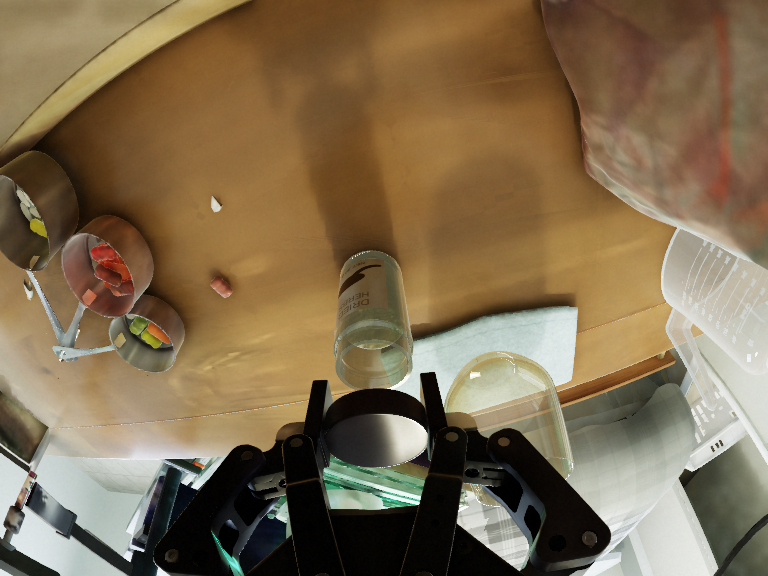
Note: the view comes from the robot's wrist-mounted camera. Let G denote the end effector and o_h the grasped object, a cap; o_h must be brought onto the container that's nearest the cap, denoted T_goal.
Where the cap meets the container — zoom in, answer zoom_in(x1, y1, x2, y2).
zoom_in(290, 290, 460, 460)
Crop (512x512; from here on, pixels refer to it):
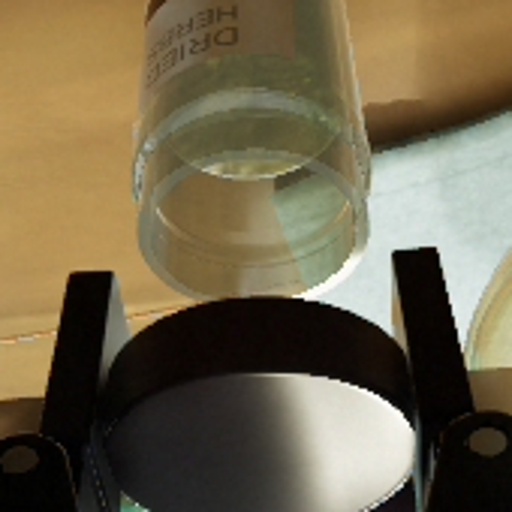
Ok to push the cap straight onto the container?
Yes. It's lined up and straight, so push it straight on.
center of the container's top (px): (253, 235)
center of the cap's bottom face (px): (259, 393)
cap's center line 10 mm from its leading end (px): (262, 450)
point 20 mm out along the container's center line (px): (256, 329)
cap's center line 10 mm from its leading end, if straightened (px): (262, 450)
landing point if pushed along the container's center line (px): (253, 235)
